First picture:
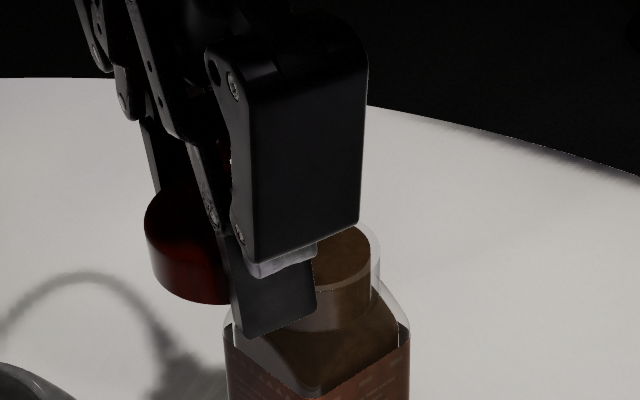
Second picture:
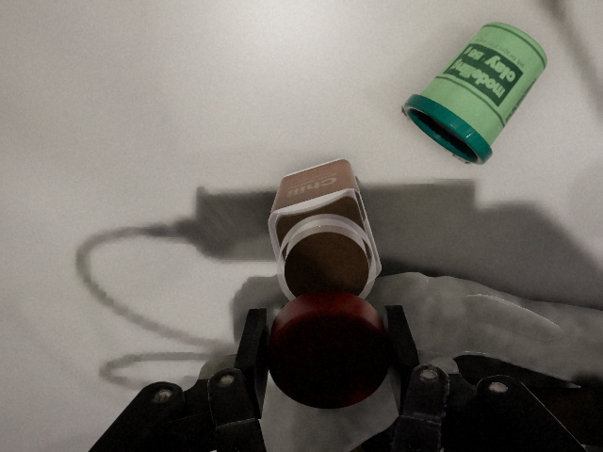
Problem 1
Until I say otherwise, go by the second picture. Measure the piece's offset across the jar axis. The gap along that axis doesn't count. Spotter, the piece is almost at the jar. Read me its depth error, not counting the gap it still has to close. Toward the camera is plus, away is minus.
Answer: -24.6 mm
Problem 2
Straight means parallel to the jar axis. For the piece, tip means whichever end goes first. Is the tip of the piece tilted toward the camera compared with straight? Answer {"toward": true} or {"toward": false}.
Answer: {"toward": true}
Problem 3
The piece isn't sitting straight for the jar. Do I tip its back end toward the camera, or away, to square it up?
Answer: Toward
